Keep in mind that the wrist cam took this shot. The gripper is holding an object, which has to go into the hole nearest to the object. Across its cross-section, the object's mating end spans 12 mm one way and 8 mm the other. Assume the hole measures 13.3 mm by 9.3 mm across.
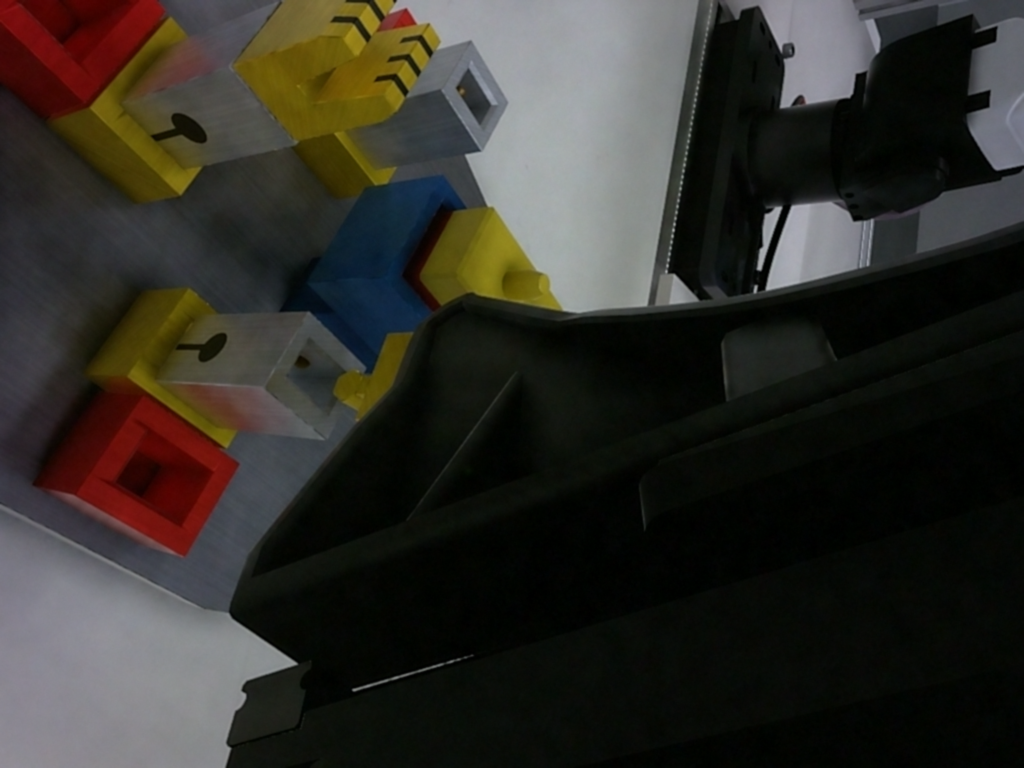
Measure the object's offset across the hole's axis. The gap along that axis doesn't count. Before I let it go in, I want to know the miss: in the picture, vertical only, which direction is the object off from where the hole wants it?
Down
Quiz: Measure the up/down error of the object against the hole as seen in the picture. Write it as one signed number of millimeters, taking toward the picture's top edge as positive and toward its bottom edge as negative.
-3.7 mm
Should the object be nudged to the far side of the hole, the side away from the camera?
No
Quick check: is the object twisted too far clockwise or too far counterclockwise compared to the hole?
counterclockwise
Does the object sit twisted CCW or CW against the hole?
It sits twisted 11° CCW.
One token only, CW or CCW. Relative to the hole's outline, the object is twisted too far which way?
CCW
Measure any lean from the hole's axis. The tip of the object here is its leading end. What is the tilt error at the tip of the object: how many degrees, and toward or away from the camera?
7° away from the camera
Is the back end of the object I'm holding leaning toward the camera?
Yes.
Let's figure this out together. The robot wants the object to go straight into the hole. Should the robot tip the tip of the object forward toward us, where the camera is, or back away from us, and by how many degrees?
Forward toward us, 7 degrees.
